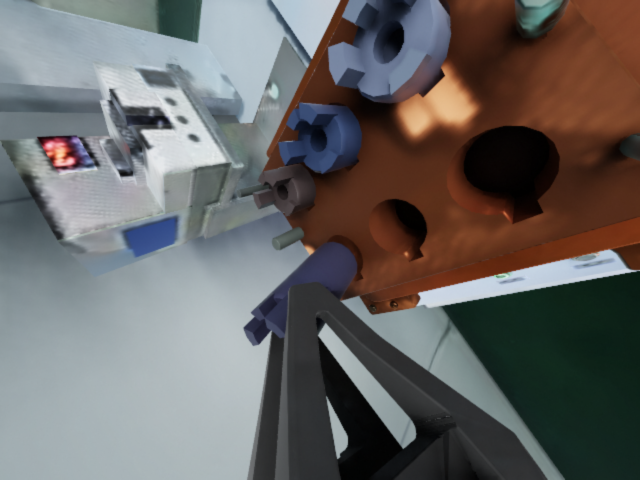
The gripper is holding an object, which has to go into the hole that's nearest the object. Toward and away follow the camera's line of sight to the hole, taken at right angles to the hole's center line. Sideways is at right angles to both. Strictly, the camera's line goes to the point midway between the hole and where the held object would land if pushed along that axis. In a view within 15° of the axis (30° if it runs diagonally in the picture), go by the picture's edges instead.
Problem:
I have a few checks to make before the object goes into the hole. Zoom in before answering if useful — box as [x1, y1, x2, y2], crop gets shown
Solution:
[230, 180, 420, 370]
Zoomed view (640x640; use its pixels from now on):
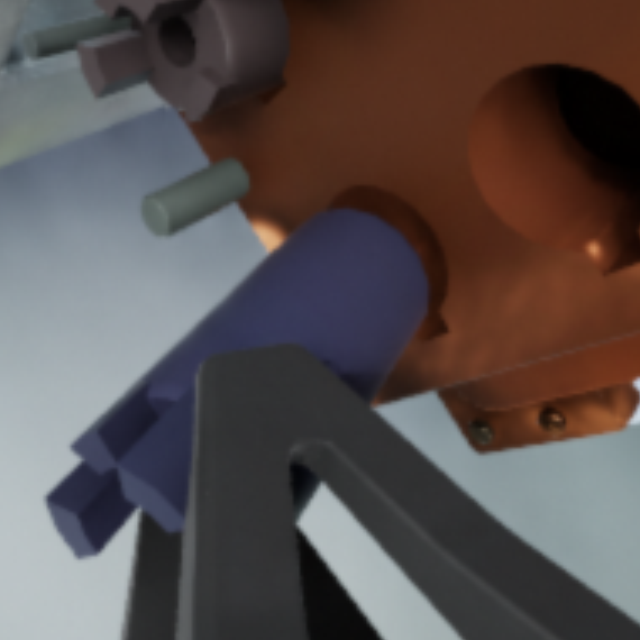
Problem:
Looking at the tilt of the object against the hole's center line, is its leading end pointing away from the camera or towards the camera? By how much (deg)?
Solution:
Away, 7°
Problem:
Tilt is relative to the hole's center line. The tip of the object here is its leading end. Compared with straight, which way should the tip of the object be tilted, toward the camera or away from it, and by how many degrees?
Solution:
Toward the camera, 7°
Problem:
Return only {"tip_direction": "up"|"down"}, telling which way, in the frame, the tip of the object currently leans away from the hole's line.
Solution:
{"tip_direction": "up"}
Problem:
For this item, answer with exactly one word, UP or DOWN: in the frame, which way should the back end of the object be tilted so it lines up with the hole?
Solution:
UP
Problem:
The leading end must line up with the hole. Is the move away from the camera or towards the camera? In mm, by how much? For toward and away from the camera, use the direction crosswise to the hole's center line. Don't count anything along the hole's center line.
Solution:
Towards, 0.2 mm
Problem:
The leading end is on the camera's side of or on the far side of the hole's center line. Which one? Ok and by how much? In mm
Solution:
Far side, 0.2 mm
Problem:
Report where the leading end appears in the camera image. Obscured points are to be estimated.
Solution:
[356, 274]
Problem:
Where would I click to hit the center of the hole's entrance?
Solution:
[387, 264]
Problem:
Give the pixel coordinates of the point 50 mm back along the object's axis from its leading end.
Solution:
[195, 470]
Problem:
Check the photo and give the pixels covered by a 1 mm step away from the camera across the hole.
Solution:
3.6
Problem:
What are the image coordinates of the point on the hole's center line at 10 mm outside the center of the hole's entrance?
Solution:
[356, 288]
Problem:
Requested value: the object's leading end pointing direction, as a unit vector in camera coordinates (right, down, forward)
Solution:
[0.48, -0.44, 0.76]
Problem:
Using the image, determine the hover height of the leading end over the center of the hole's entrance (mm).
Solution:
7.6 mm
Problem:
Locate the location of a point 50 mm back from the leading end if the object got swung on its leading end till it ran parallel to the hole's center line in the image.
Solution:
[142, 437]
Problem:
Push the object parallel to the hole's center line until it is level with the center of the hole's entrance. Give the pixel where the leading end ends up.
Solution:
[380, 256]
